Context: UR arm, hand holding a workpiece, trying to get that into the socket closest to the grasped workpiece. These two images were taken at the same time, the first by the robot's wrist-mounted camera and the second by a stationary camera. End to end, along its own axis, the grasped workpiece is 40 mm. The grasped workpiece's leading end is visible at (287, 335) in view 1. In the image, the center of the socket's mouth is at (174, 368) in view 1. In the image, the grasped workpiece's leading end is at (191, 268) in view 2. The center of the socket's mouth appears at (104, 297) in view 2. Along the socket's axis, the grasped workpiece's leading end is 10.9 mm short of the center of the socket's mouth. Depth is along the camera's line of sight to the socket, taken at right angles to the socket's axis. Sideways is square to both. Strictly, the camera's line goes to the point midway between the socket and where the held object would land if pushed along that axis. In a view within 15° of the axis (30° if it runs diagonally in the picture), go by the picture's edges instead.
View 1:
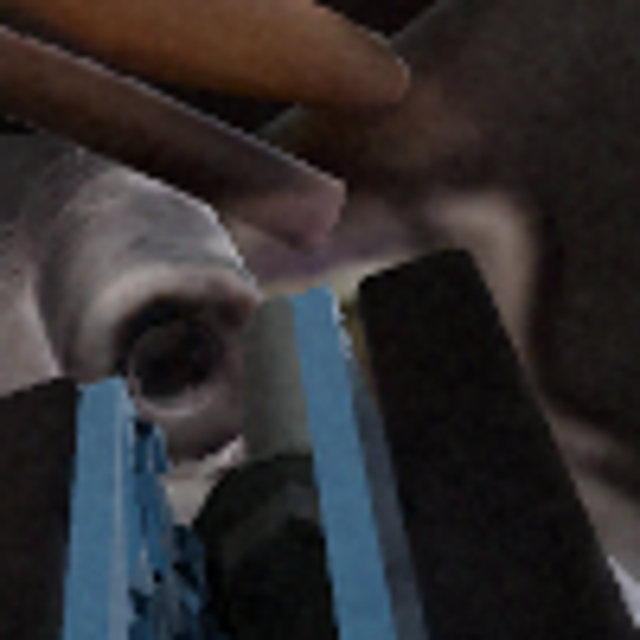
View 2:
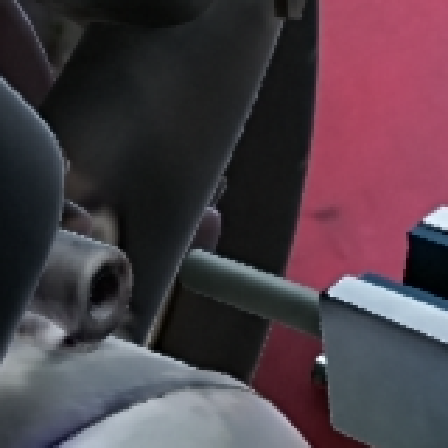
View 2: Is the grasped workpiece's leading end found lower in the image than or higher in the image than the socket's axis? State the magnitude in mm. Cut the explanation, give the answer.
Higher, 8 mm

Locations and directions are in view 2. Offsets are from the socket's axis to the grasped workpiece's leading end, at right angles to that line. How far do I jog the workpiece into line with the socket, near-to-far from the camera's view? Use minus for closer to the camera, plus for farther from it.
-2 mm

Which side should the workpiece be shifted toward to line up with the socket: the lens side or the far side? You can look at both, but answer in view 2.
the lens side

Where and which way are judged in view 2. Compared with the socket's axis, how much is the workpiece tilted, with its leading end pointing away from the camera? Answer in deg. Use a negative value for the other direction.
11

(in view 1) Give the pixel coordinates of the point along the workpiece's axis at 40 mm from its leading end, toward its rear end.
(309, 602)

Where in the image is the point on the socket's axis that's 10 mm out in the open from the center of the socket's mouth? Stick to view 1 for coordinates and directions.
(201, 431)

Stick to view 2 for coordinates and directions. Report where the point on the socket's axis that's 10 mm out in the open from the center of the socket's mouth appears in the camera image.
(159, 317)

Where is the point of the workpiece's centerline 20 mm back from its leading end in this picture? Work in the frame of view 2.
(297, 307)

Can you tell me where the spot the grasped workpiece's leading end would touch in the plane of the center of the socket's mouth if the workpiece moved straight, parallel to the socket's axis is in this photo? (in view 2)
(130, 247)

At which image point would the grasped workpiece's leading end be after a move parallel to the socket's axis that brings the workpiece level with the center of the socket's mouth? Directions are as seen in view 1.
(254, 271)
